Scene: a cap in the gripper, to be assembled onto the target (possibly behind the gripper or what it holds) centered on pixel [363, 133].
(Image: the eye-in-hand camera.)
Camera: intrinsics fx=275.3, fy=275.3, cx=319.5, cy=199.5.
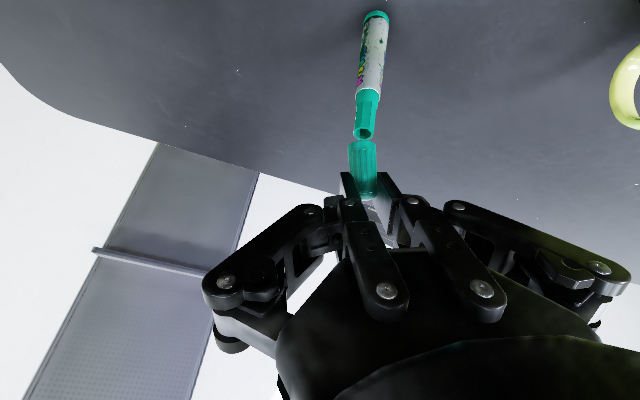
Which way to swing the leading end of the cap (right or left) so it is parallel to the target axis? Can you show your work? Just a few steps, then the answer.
Leading end at (361, 146)
30 mm back along its center line: (364, 193)
If it were straight, that would be at (356, 189)
The difference has a component of 8.7 px right
At about 1.77 px/mm, that's 8.7 / 1.77 = 4.9 mm
Its tail end leans asin(4.9 / 30) = 9° that way, so its leading end points left
=> Right
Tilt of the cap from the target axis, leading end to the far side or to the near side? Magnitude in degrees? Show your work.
If it were straight, the cap would be seen about 52° from end-on
It's seen about 65° from end-on
Its tail end leans 65 - 52 = 13° to the far side, so its leading end points to the near side
=> Near side, 13°
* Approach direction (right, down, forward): [0.16, -0.88, 0.44]
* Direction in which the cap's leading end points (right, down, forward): [-0.02, -0.97, 0.25]
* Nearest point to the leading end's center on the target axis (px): (361, 145)
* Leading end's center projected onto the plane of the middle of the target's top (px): (362, 134)
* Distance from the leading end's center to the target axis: 1.0 mm
